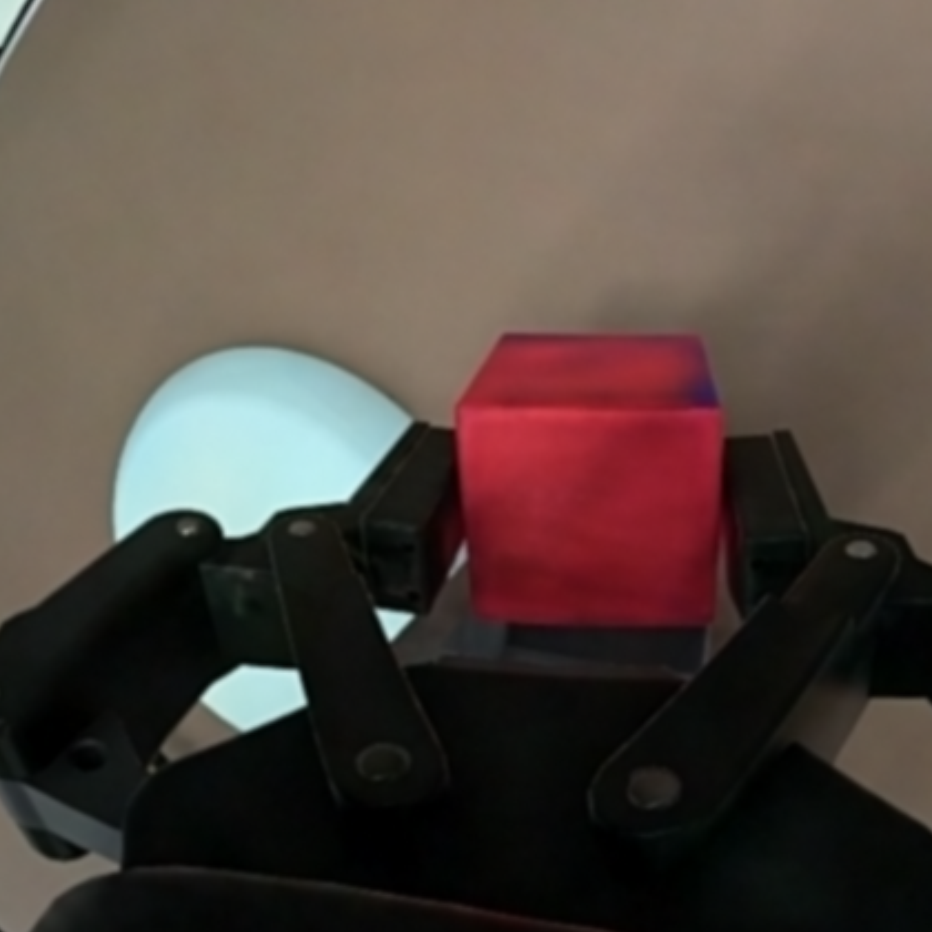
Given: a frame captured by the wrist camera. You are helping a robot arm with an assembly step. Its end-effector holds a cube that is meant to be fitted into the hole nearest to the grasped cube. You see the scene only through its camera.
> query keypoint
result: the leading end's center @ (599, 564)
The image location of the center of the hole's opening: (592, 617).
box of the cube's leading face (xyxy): [472, 510, 716, 628]
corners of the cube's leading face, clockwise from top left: (509, 510), (699, 513), (716, 628), (472, 622)
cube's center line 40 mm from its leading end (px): (595, 407)
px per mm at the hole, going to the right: 4.5
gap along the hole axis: 10.5 mm
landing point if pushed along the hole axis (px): (595, 603)
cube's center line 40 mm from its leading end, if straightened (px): (614, 400)
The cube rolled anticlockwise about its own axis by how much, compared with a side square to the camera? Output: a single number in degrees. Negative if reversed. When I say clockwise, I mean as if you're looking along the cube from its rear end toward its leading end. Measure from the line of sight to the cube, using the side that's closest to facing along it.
-3.7
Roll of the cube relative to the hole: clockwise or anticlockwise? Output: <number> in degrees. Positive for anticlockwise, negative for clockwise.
+6.9
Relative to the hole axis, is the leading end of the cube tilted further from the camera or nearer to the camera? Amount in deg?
further, 8.8°
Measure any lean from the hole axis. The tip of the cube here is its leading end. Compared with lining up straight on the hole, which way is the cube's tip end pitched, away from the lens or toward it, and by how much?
Away from the lens, 8.8°
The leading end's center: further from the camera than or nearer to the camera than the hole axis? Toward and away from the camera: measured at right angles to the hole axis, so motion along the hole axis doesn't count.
further
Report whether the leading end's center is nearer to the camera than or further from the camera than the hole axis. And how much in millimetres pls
further, 7.2 mm
